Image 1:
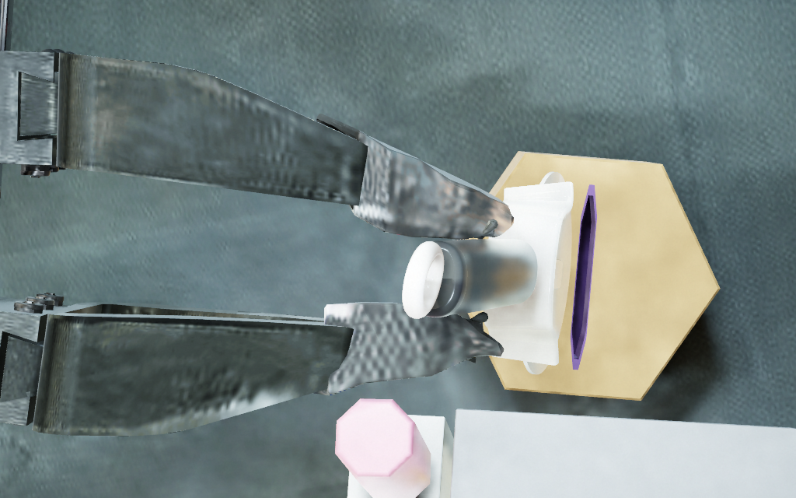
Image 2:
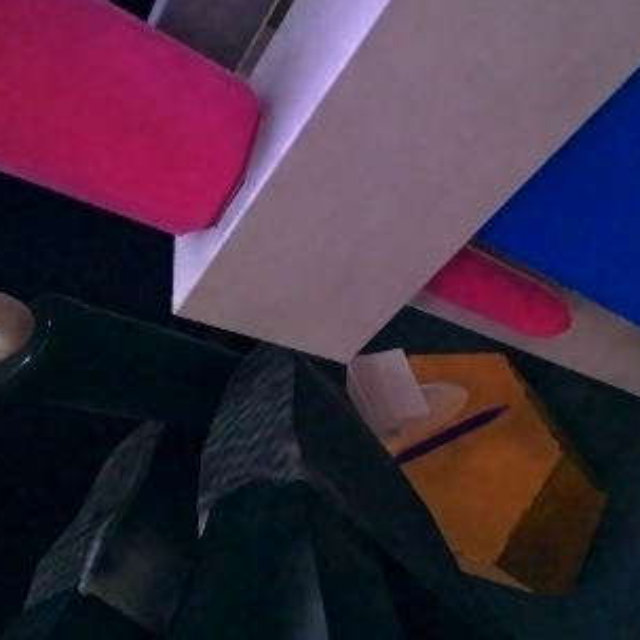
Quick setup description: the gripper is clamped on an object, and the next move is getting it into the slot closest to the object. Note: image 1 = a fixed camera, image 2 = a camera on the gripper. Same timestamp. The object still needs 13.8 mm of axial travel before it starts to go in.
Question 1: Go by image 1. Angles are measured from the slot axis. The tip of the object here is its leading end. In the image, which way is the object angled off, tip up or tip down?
Tip down
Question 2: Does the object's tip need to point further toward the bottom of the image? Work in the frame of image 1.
No
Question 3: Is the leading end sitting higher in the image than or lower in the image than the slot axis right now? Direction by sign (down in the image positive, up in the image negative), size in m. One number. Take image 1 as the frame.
-0.0026
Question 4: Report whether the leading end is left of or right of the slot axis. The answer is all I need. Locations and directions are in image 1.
left
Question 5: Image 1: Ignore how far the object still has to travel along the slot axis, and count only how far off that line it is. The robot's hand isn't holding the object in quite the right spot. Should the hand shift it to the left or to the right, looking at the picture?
It should shift it to the right.
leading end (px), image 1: (568, 270)
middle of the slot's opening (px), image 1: (583, 277)
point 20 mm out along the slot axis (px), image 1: (592, 284)
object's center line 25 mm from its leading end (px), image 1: (541, 273)
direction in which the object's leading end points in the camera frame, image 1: [0.30, -0.01, 0.95]
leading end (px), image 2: (418, 437)
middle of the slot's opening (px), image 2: (443, 438)
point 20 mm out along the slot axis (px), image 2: (408, 407)
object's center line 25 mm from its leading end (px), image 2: (376, 427)
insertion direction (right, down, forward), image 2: [0.62, 0.63, 0.46]
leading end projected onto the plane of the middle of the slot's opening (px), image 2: (442, 457)
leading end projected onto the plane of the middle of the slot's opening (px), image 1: (563, 266)
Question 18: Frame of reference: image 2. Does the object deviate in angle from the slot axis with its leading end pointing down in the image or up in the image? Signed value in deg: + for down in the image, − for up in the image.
-9
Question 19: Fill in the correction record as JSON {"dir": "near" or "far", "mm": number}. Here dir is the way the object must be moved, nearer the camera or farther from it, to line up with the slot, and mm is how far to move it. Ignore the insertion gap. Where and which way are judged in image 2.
{"dir": "far", "mm": 3.1}
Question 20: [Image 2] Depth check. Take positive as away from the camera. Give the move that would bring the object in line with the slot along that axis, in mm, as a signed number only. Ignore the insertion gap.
+3.1
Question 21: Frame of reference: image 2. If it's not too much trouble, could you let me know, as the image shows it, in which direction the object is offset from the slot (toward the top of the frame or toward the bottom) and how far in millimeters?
Toward the bottom of the frame, 4.2 mm
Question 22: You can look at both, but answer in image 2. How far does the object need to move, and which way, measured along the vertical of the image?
4.2 mm toward the top
